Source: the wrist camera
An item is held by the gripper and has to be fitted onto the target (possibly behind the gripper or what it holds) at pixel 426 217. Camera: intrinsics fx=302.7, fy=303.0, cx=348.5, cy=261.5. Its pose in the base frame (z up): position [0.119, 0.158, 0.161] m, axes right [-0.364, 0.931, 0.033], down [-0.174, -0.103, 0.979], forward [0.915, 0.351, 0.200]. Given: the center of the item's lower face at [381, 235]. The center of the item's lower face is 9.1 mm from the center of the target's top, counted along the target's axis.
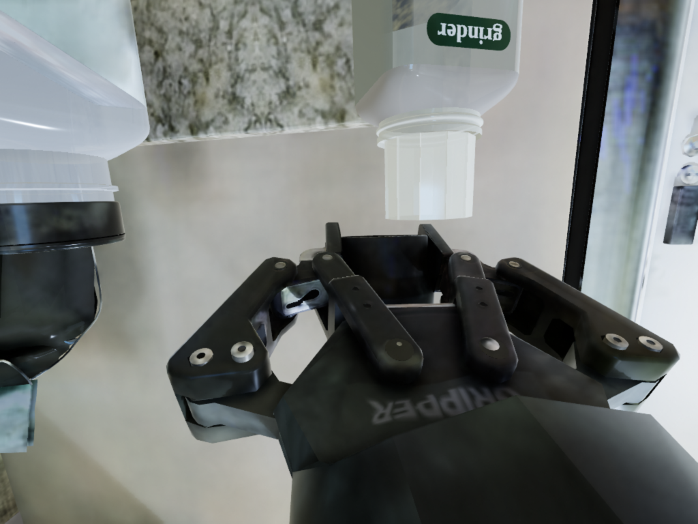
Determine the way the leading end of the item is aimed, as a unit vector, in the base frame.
[0.09, 0.04, -1.00]
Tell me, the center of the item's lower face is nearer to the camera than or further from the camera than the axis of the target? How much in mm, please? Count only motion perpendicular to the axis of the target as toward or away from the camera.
Hard to tell from this view: probably between 5.0 mm nearer and 16.0 mm further. I'd look again from closer, or from another side.
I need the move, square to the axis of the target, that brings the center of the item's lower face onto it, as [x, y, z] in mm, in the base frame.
[-13.5, 18.6, 0.0]
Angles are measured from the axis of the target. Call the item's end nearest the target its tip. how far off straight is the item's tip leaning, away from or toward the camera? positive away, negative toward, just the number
+6°
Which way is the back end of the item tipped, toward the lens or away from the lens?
Toward the lens
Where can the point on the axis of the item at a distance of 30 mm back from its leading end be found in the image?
[381, 292]
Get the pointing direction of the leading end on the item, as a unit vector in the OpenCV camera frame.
[-0.03, -0.99, -0.10]
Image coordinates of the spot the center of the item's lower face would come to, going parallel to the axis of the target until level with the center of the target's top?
[380, 217]
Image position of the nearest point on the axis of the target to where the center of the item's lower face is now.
[426, 235]
